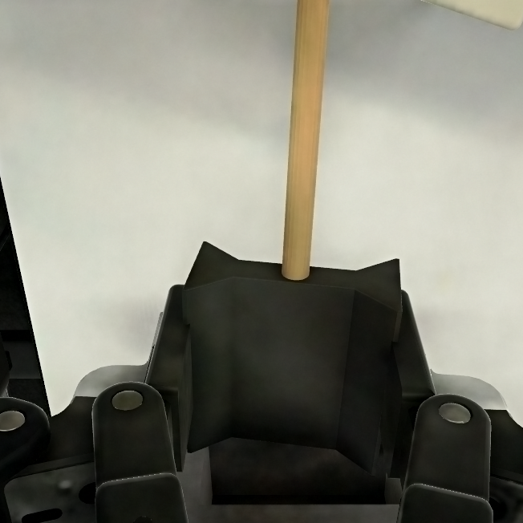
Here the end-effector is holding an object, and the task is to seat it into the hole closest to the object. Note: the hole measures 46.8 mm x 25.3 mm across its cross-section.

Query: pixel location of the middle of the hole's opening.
(299, 464)
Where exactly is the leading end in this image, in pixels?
(284, 434)
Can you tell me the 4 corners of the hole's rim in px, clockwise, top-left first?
(207, 430), (390, 429), (405, 504), (198, 504)
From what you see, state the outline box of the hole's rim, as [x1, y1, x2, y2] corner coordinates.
[198, 429, 405, 504]
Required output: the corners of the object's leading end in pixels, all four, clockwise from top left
(205, 396), (375, 415), (375, 477), (187, 454)
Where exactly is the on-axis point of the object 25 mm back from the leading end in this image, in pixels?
(290, 348)
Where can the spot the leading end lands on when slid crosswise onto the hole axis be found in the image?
(300, 434)
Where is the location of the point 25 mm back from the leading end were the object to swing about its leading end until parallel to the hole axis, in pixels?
(283, 346)
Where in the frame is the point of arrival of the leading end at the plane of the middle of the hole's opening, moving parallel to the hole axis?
(284, 464)
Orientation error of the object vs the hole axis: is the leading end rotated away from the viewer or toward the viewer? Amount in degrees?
1° away
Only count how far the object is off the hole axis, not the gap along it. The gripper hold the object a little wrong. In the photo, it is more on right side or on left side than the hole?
Left side
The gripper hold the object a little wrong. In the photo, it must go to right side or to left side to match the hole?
Right side
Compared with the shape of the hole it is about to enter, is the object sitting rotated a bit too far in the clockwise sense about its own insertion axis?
Yes
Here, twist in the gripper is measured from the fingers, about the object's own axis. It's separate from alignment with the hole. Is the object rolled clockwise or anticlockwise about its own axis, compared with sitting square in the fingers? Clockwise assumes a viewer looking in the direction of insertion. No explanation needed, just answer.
Clockwise
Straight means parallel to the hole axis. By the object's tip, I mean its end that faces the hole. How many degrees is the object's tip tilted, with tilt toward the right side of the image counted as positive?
-3°
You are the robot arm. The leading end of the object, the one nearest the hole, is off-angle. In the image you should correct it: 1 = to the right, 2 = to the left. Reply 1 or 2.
1
